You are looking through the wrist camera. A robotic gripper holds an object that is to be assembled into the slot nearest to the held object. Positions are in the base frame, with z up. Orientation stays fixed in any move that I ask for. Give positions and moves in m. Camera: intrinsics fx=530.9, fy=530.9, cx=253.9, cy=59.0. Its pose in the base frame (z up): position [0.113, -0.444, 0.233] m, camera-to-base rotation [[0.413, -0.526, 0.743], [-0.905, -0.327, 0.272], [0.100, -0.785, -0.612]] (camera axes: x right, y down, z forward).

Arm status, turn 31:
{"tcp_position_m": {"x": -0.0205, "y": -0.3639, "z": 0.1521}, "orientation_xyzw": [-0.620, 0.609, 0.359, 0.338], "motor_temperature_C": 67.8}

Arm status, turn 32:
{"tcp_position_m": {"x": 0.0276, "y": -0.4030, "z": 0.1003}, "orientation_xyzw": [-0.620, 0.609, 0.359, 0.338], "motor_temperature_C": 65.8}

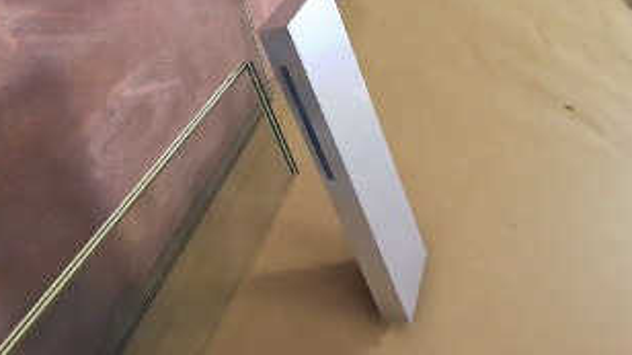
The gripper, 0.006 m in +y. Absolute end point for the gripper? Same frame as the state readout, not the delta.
{"x": 0.0276, "y": -0.3970, "z": 0.1003}
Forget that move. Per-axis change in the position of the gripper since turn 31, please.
{"x": 0.0481, "y": -0.0391, "z": -0.0518}
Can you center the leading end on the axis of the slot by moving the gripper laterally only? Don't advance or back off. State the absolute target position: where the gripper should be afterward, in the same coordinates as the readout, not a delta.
{"x": 0.0276, "y": -0.4151, "z": 0.0991}
